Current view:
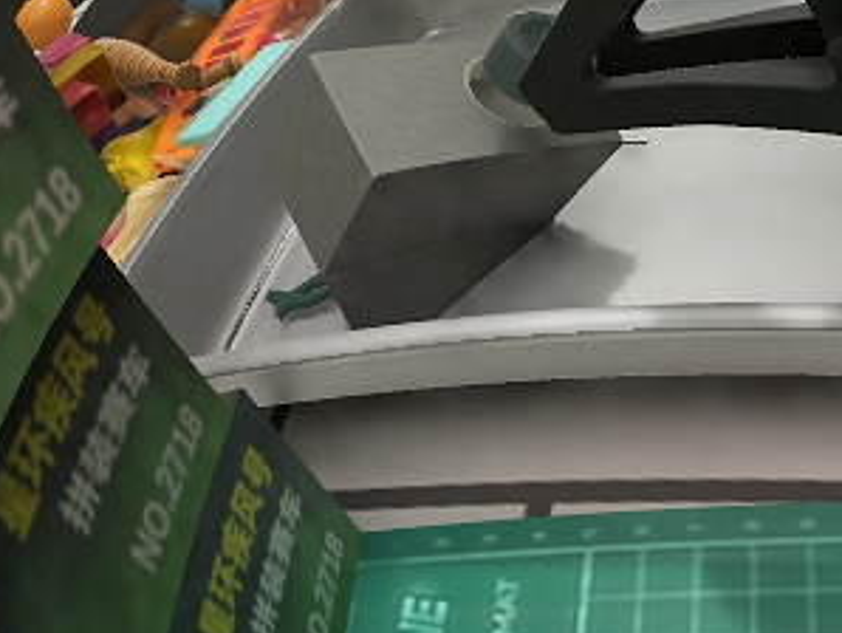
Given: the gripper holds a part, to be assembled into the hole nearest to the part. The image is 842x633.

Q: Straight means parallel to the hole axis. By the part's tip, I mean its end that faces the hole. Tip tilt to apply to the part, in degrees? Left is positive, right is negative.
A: +4°
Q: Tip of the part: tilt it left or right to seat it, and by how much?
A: Left by 4°
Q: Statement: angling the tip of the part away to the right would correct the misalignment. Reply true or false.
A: false
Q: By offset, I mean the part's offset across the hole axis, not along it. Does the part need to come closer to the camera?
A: No.
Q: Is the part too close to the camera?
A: Yes.
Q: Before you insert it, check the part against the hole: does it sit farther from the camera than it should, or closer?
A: Closer
